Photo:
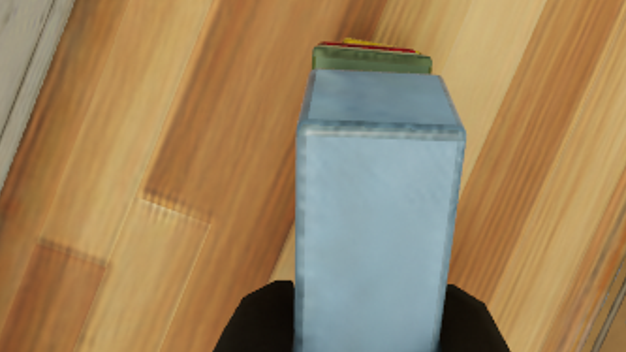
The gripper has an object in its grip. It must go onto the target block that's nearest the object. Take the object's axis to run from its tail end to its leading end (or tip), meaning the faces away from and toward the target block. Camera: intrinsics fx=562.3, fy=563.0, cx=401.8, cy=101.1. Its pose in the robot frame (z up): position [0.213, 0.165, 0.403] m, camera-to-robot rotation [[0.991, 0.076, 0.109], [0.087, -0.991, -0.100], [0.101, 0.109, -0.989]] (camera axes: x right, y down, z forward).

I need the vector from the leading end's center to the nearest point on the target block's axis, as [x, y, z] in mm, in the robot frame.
[-0.9, 1.8, 0.0]

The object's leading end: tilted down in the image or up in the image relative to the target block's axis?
up

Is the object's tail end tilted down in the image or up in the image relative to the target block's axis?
down

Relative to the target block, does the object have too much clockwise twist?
No.

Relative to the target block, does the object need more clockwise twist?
Yes.

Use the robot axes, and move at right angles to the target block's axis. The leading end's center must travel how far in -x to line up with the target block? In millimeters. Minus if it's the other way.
1

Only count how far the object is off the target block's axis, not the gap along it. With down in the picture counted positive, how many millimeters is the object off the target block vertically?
2 mm

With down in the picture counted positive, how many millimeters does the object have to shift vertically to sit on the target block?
-2 mm

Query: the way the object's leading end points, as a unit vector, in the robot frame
[0.00, 0.28, -0.96]

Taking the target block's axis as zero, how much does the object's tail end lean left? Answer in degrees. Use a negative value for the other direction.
1
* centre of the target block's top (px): (364,173)
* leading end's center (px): (369,192)
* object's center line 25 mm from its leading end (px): (371,262)
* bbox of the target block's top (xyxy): [294, 47, 434, 290]
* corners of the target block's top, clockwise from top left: (311,47), (434,57), (413,290), (294,286)
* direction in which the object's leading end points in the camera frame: [-0.08, -0.39, 0.92]

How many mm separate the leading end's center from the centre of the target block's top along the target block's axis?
Hard to tell from nearly end-on: roughly 5 to 20 mm. A side view would help.
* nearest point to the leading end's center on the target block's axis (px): (365,184)
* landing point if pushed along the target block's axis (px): (367,180)
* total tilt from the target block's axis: 17 degrees
